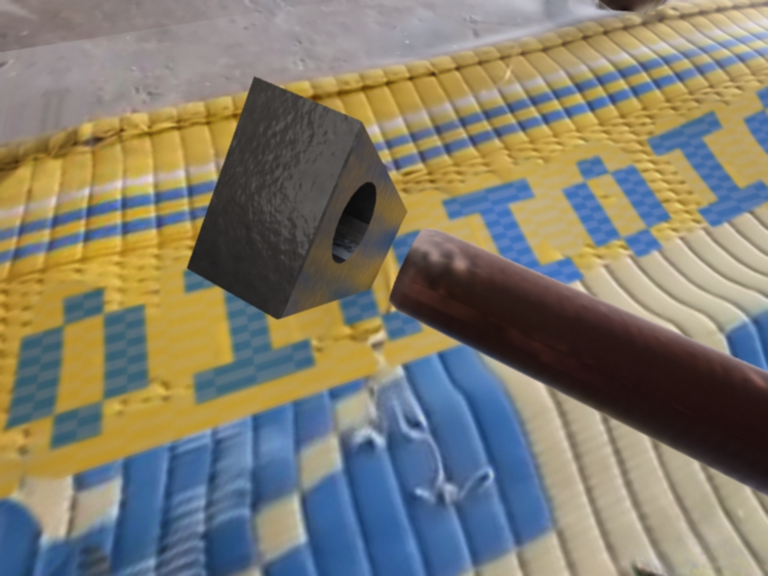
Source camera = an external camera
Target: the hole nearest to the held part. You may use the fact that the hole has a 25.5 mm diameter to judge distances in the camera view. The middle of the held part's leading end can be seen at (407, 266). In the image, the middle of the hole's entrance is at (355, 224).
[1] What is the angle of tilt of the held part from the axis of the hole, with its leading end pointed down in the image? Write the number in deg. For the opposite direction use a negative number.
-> 1
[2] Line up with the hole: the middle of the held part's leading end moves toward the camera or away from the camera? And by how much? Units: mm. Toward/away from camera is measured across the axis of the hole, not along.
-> Away, 11.5 mm
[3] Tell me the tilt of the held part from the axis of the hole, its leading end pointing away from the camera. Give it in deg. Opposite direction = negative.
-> 1
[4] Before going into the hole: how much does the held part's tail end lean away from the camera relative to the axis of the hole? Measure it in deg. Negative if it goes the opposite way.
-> -1
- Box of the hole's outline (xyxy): [332, 181, 376, 263]
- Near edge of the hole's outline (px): (340, 216)
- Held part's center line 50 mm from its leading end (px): (615, 363)
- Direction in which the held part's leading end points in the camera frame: [-0.89, -0.43, 0.16]
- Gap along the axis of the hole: 20.5 mm
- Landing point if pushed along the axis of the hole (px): (336, 231)
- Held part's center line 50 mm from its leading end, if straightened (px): (609, 365)
